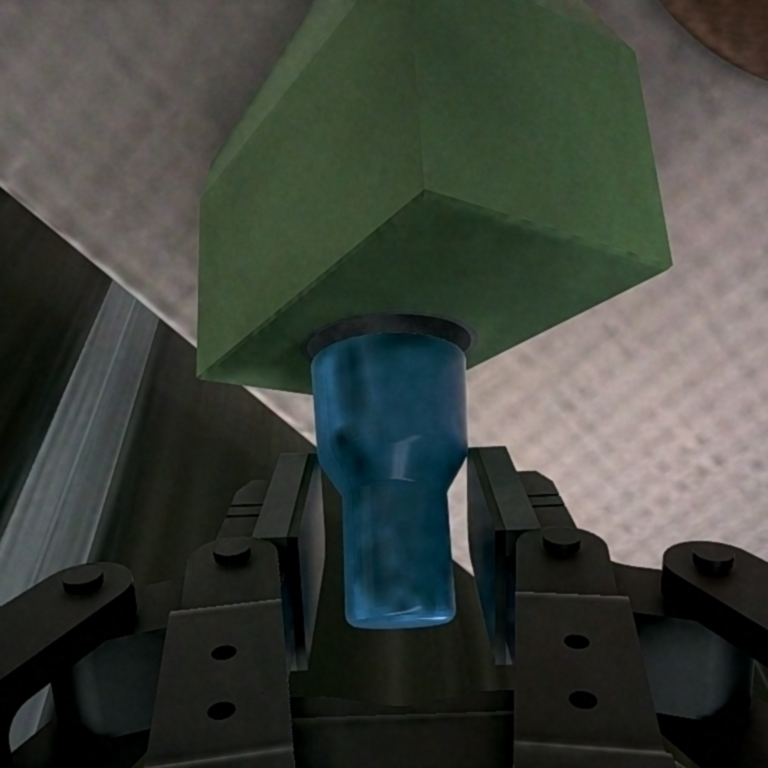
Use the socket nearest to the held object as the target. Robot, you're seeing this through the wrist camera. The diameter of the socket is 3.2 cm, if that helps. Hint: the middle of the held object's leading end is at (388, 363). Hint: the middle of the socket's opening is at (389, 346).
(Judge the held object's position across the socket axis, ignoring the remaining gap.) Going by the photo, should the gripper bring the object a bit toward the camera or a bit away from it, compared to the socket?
A bit away from the camera, 5.7 mm.

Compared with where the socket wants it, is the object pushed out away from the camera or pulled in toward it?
Pulled in

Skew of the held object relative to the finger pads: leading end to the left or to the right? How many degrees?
left, 1°

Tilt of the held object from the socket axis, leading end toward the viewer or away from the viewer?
away

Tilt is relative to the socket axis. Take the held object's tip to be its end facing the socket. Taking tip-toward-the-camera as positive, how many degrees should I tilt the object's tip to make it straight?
2 degrees
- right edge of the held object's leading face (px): (465, 359)
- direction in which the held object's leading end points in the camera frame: [-0.04, -0.93, 0.36]
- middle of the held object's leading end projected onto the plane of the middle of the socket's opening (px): (386, 336)
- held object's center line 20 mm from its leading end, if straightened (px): (394, 467)
